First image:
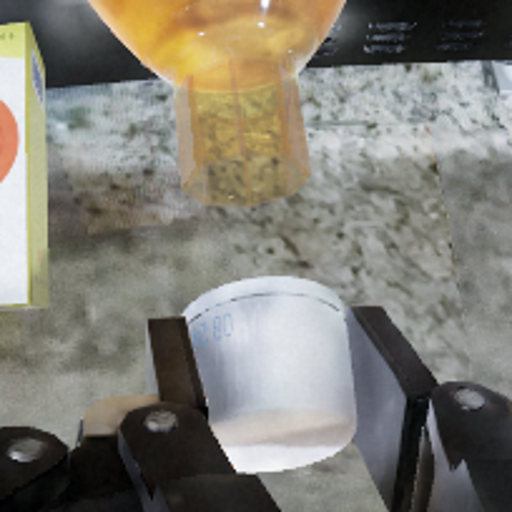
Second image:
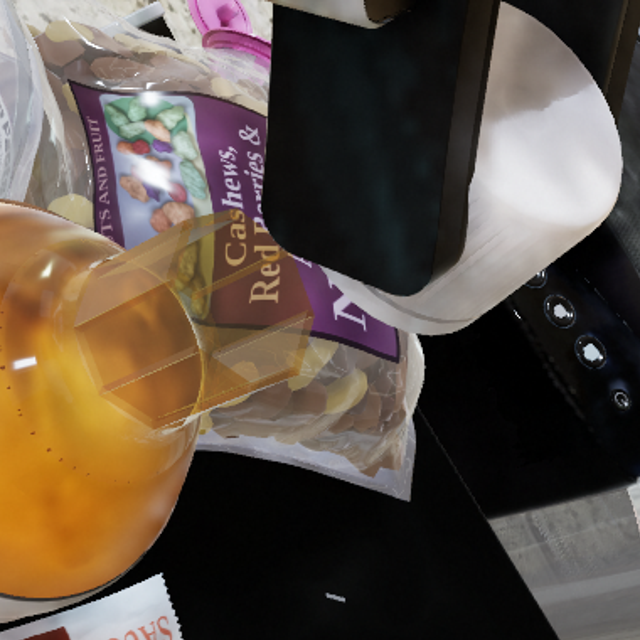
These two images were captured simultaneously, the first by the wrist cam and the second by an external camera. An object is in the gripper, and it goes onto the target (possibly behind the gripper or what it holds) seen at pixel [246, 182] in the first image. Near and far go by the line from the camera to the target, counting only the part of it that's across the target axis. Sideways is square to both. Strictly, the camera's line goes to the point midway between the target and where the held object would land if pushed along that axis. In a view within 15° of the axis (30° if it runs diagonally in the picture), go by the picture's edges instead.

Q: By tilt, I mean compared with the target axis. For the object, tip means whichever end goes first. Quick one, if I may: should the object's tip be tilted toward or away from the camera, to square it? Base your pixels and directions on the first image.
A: Toward

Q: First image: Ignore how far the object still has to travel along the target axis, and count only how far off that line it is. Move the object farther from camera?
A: Yes

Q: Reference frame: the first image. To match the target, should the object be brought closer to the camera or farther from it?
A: Farther

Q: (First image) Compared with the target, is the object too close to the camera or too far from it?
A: Too close
